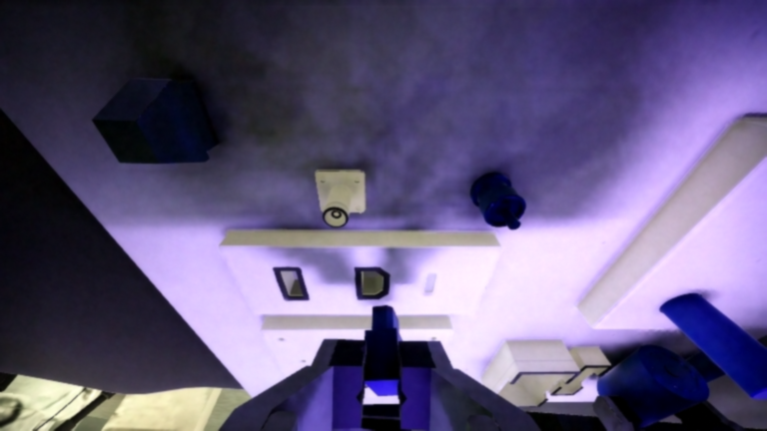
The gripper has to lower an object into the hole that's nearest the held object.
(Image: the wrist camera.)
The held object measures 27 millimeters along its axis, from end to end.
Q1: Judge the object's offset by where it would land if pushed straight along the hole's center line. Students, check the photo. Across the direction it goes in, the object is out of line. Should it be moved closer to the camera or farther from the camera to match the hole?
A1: Closer

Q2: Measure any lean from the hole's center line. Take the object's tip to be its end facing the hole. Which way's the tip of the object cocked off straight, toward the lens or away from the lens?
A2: Toward

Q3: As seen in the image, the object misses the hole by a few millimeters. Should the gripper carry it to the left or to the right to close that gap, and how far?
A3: To the left, 6.4 mm
